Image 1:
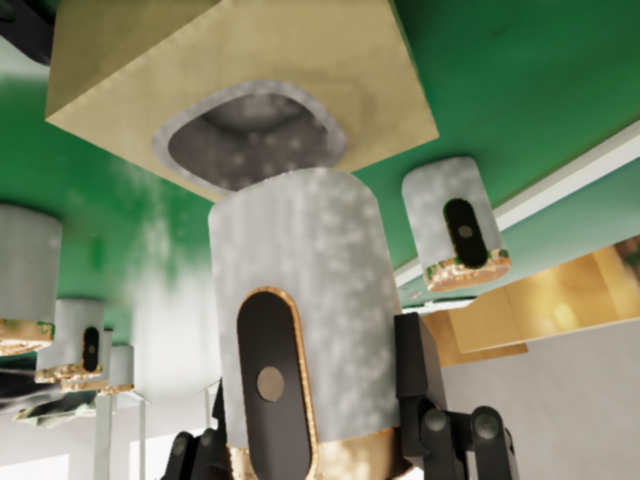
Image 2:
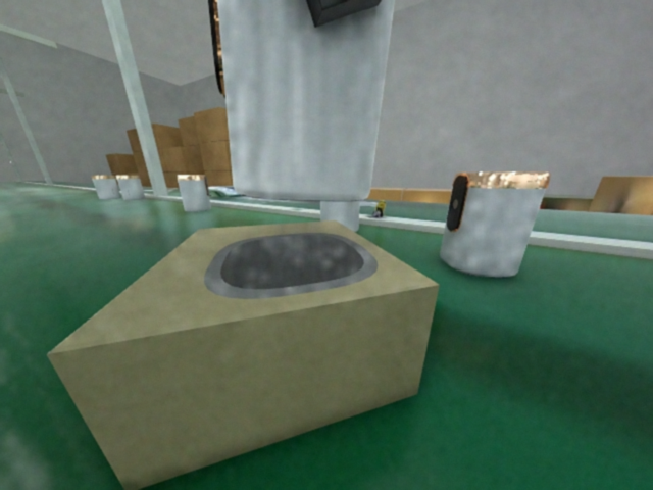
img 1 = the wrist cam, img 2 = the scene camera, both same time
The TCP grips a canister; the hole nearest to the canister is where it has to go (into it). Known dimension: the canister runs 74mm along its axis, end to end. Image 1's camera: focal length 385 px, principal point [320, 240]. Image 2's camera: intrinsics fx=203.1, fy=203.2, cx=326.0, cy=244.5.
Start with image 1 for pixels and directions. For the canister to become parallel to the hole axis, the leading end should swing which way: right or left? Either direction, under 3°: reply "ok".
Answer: ok
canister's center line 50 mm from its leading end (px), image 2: [304, 34]
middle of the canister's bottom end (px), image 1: [295, 206]
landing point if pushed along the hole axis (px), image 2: [303, 245]
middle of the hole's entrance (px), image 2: [293, 253]
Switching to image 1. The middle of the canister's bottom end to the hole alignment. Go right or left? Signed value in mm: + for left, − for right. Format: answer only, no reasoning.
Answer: 11
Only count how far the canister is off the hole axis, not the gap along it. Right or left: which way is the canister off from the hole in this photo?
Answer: It's off to the right.
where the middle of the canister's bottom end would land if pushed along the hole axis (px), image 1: [286, 149]
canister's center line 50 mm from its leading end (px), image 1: [321, 367]
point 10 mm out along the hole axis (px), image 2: [292, 228]
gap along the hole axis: 22 mm
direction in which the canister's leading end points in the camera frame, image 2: [-0.06, 0.94, 0.33]
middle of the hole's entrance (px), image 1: [255, 151]
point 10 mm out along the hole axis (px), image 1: [259, 177]
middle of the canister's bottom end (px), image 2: [301, 193]
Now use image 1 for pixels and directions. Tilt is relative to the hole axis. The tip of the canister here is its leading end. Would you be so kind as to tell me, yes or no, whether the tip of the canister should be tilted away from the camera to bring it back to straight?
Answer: Yes
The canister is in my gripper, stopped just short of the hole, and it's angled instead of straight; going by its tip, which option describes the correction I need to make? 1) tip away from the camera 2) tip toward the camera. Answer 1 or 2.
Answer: 1
